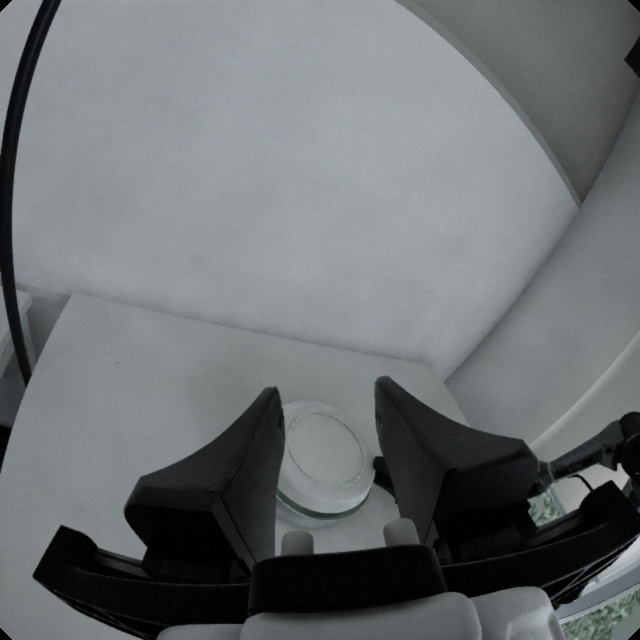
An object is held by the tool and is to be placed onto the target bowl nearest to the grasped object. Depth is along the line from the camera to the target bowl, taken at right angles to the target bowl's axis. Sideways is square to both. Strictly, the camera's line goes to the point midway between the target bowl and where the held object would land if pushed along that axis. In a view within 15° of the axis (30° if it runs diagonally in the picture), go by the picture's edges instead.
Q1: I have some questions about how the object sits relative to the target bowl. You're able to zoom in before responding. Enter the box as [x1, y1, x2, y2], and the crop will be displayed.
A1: [220, 390, 410, 580]
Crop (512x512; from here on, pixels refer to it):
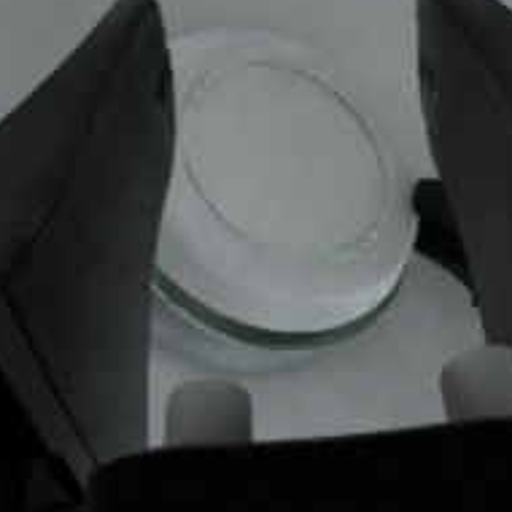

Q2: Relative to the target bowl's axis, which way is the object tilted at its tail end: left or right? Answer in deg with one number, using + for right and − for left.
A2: +1
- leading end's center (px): (270, 173)
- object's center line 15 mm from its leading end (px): (283, 160)
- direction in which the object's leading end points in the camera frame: [-0.47, 0.74, 0.49]
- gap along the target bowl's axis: 17 mm
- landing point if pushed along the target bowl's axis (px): (256, 186)
